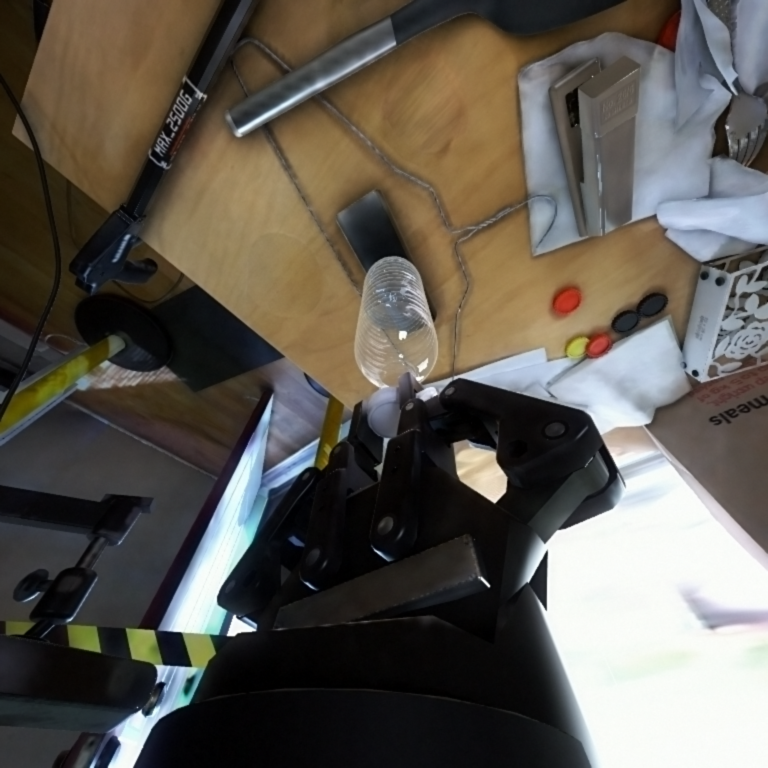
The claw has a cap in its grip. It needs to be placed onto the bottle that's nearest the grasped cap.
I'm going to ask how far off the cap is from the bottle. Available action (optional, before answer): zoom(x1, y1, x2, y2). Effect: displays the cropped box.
zoom(330, 330, 460, 460)
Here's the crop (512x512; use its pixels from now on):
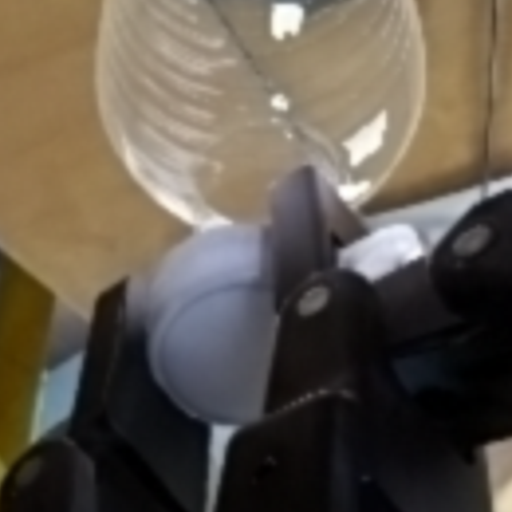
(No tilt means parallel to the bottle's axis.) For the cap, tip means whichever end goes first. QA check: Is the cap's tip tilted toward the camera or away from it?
The tip is tilted 7° away from the camera.
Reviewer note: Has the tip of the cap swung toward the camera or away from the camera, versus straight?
The tip has swung 7° away from the camera.
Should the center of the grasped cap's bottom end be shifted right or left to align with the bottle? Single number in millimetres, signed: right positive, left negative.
4
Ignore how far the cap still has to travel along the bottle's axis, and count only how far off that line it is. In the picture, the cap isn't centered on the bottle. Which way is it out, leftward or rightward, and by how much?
Leftward, 4 mm
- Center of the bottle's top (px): (266, 193)
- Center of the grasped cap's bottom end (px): (242, 306)
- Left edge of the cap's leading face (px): (144, 311)
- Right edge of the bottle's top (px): (351, 190)
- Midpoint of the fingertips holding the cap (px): (238, 273)
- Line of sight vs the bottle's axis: 36°
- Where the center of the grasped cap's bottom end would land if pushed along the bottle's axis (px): (240, 190)
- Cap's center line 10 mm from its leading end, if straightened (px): (243, 355)
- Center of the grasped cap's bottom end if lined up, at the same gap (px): (271, 309)
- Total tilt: 7°
